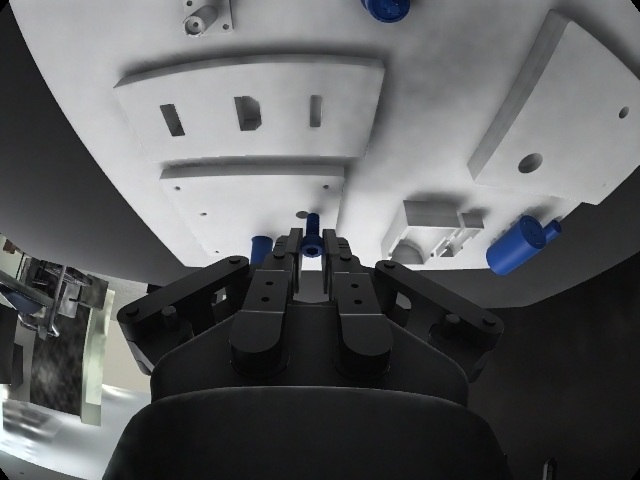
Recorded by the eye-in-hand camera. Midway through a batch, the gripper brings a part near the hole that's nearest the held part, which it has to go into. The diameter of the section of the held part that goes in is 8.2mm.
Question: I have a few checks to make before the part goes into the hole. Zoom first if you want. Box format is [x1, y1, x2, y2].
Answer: [250, 190, 350, 290]
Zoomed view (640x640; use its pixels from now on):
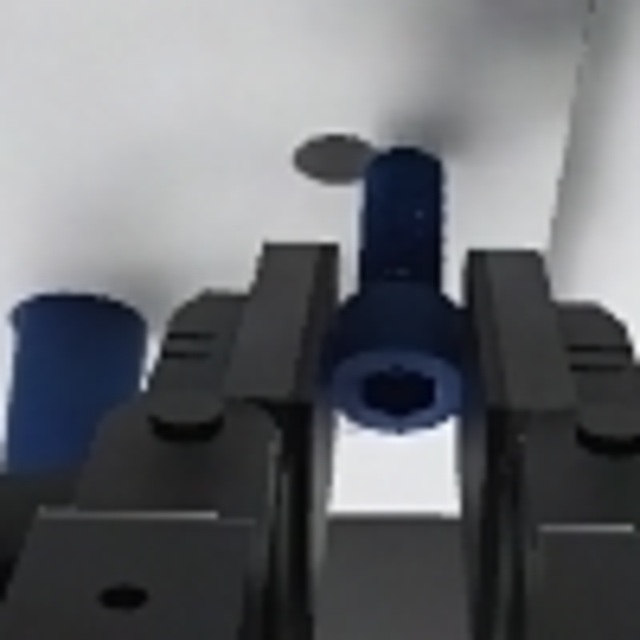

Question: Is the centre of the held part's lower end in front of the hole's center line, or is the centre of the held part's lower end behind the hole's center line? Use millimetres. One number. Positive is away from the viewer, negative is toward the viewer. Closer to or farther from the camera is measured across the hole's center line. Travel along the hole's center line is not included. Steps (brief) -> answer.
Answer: Leading end at (404, 172), hole at (337, 160)
Gap along the axis ≈ 2.4 mm
Pushed straight in, it lands at (404, 152)
Its miss has a component of 9.4 px toward the viewer
Scale that way ≈ 5.36 px/mm
Offset = 9.4 / 5.36 = 1.8 mm
Answer: -1.8

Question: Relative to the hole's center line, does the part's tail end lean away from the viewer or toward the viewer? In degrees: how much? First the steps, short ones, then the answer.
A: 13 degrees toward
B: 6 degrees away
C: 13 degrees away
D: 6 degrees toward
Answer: Leading end at (404, 172)
20 mm back along its center line: (399, 323)
If it were straight, that would be at (402, 349)
The difference has a component of 21.7 px toward the viewer
At about 4.87 px/mm, that's 21.7 / 4.87 = 4.5 mm
Its tail end leans asin(4.5 / 20) = 13° that way, so its leading end points away from the viewer
Answer: A
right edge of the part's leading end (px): (445, 174)
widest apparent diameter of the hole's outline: 88 px
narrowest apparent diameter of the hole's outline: 48 px
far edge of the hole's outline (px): (337, 184)
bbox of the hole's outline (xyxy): [293, 136, 381, 184]
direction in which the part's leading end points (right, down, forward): [0.00, -0.76, 0.65]
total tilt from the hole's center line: 13 degrees
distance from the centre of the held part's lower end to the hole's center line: 7.0 mm
